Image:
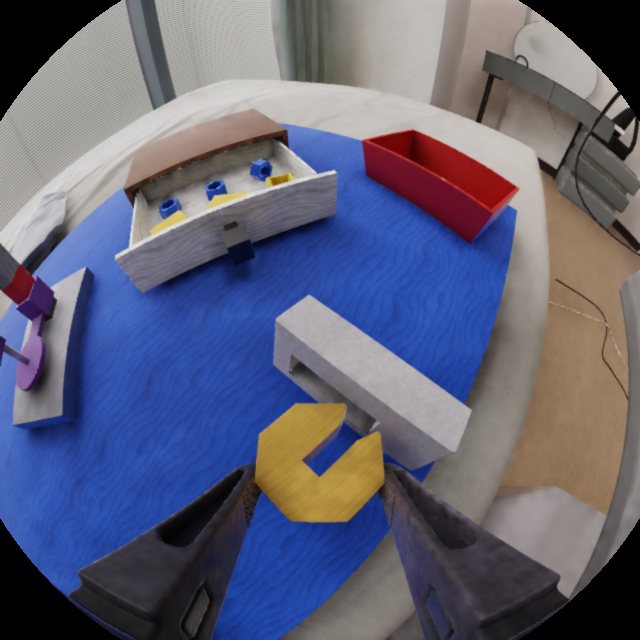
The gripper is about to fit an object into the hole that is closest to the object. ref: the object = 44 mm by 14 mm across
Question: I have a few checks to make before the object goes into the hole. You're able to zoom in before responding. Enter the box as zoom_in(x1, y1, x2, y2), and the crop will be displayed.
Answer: zoom_in(220, 300, 490, 570)
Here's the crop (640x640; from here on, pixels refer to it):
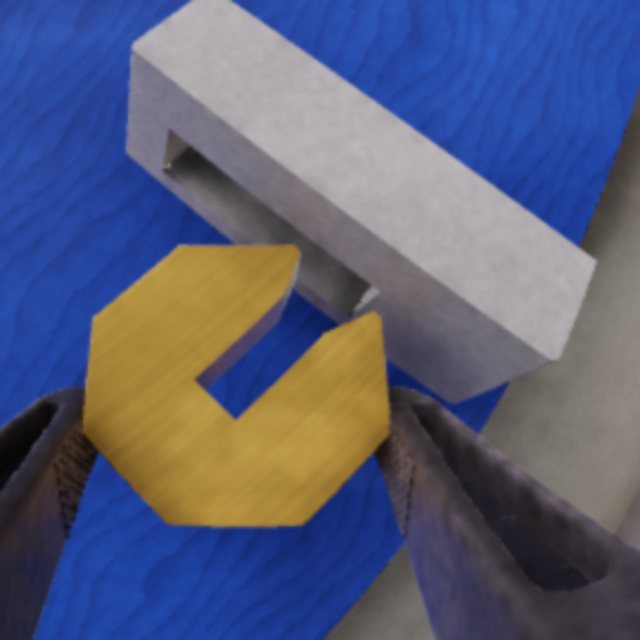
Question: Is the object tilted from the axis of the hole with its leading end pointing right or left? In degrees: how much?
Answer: right, 6°
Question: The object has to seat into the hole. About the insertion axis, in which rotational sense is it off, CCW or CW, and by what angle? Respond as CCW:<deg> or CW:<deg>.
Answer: CCW:8
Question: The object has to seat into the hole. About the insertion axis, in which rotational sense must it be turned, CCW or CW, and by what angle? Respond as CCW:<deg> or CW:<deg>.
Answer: CW:8
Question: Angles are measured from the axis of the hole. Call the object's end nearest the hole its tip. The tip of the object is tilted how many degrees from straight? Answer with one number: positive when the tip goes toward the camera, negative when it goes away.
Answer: +8°
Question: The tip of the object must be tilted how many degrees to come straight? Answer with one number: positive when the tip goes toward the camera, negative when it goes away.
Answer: -8°
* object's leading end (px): [332, 294]
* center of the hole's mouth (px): [261, 227]
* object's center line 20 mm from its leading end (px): [246, 379]
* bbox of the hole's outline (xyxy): [162, 127, 379, 318]
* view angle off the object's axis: 72°
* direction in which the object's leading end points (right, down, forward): [0.71, -0.54, 0.46]
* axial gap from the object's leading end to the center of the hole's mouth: 3 mm
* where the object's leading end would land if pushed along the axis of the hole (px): [342, 280]
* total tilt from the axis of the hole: 10°
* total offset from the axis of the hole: 17 mm
